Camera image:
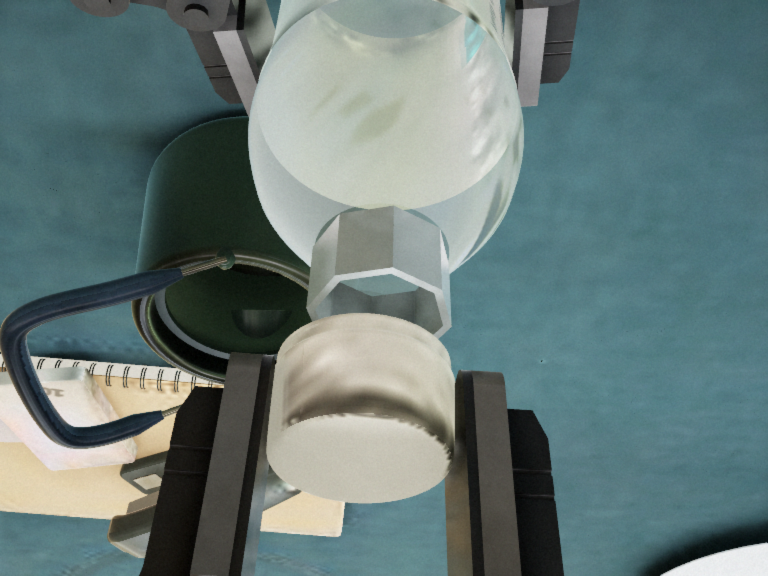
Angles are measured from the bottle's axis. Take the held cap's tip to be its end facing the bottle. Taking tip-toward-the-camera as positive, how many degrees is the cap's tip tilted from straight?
3 degrees
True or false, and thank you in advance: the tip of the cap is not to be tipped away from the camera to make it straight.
False
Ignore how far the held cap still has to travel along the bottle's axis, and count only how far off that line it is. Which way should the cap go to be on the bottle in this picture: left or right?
right
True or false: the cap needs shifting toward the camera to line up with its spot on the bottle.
True
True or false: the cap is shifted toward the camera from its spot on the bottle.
False
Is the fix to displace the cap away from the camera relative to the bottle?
No
